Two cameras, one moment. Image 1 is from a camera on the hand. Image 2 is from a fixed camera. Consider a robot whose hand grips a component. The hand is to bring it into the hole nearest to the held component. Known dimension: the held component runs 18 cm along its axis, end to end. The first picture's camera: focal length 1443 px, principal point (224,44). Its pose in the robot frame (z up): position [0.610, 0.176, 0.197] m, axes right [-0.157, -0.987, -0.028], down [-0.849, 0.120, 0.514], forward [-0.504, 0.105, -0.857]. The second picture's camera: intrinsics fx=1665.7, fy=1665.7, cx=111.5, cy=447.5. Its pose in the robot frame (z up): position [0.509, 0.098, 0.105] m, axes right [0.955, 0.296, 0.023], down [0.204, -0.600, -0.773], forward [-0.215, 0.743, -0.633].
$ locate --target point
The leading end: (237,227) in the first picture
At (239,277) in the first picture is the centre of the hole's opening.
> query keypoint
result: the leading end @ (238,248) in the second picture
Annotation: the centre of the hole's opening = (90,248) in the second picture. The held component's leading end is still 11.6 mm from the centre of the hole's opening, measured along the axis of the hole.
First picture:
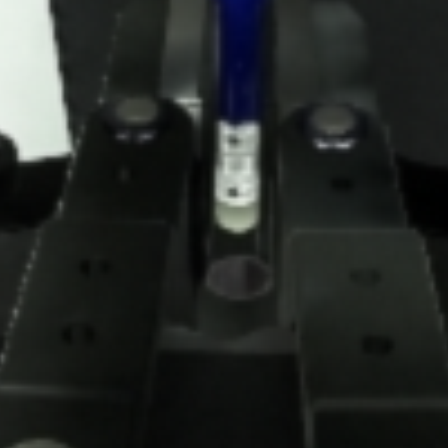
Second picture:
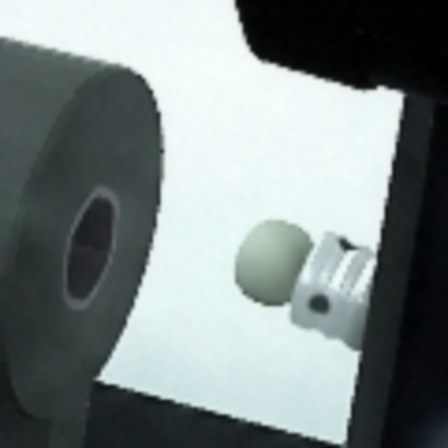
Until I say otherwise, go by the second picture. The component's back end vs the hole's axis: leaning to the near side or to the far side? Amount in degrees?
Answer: Far side, 3°

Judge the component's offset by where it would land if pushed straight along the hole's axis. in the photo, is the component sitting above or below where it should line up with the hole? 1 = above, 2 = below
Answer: 1

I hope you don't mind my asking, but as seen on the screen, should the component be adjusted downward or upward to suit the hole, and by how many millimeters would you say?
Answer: Downward, 2.8 mm

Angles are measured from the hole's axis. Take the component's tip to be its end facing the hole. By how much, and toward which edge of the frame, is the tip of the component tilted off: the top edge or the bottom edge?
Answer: 6° toward the top edge

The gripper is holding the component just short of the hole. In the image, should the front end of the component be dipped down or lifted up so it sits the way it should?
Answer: down
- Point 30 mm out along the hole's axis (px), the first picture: (237,101)
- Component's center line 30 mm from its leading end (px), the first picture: (240,25)
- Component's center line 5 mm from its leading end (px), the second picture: (302,274)
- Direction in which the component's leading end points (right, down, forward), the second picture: [-0.88, -0.39, 0.25]
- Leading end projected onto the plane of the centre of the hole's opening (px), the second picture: (92,209)
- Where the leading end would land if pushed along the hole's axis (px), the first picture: (238,292)

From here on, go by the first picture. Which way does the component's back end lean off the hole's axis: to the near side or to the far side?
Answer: Far side
